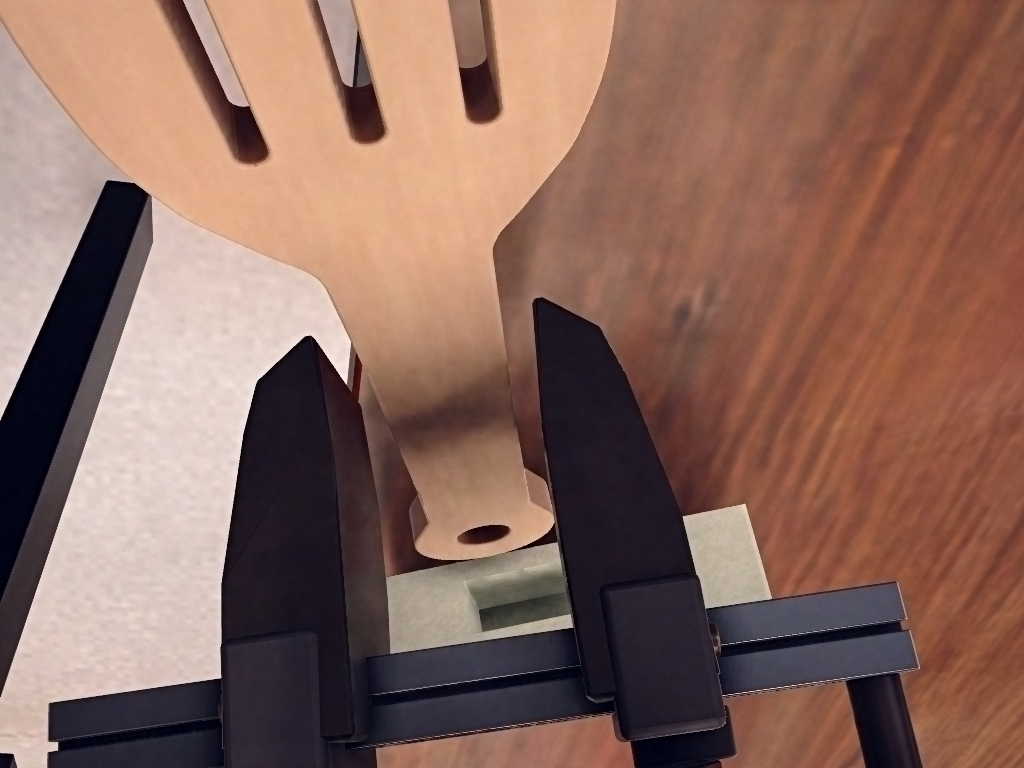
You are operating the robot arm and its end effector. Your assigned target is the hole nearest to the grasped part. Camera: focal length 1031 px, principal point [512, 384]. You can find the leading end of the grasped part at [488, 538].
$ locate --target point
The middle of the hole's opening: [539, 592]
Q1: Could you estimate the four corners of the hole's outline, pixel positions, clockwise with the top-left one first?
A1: [462, 581], [606, 551], [618, 604], [471, 634]
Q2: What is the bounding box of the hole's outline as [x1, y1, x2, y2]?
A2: [462, 551, 618, 634]
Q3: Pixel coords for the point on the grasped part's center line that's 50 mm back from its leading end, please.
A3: [457, 431]
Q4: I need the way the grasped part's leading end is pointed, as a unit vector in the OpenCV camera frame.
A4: [0.07, 0.45, 0.89]
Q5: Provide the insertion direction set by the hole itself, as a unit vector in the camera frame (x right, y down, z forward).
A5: [0.05, 0.34, 0.94]
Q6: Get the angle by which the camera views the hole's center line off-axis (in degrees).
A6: 9 deg
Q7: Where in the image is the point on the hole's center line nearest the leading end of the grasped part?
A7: [538, 587]
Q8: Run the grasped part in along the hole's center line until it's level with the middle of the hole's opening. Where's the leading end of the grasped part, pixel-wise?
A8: [490, 544]
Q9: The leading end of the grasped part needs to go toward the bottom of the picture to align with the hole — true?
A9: Yes
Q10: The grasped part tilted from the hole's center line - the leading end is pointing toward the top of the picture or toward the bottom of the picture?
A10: Down
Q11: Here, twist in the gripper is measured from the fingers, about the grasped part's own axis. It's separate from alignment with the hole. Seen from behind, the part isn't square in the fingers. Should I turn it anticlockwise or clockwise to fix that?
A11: clockwise
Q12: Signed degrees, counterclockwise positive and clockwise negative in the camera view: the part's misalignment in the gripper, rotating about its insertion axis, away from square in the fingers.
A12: 4°
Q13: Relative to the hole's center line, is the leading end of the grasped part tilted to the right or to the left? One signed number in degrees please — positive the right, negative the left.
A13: 1
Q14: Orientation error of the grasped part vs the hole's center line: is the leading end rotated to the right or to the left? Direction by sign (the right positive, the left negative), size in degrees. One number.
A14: 1
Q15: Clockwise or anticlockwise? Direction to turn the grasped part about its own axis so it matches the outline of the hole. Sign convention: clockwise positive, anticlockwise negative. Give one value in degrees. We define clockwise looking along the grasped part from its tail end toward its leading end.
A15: 0
